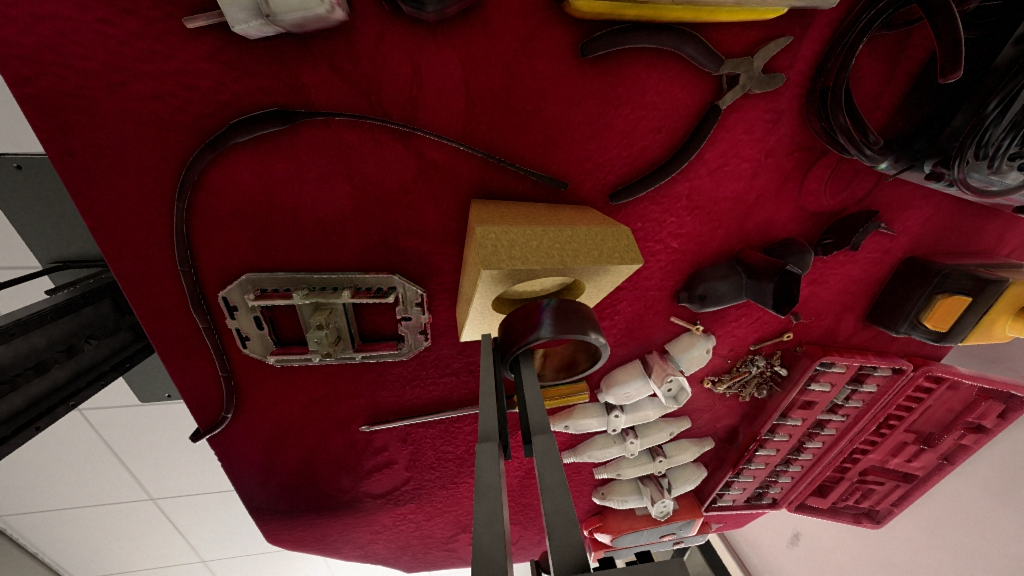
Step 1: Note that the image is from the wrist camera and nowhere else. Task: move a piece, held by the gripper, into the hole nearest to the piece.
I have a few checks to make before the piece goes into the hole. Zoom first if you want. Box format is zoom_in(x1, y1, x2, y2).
zoom_in(440, 230, 620, 410)
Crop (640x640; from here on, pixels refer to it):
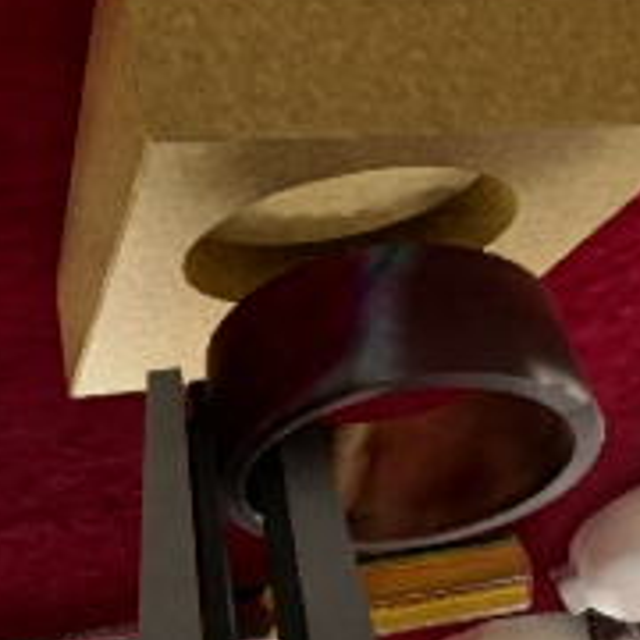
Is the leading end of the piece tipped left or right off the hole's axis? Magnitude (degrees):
0°
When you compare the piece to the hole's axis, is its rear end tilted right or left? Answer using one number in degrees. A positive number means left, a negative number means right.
0
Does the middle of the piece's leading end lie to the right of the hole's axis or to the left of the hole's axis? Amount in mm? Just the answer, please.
0.6 mm right
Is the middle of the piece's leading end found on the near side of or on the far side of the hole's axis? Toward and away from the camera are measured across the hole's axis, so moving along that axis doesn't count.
Near side
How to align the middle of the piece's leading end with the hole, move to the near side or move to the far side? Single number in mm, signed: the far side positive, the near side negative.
4.7
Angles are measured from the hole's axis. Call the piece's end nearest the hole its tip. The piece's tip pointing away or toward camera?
away
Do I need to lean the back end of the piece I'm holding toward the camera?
No.
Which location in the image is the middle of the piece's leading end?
(382, 350)
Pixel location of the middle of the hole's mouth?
(351, 244)
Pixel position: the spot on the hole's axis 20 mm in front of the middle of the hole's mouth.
(385, 386)
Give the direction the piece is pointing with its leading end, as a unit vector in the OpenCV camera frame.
[-0.12, -0.74, 0.66]
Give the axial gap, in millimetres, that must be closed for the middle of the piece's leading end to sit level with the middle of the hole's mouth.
16.7 mm
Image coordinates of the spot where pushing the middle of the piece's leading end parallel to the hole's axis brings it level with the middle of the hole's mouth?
(353, 230)
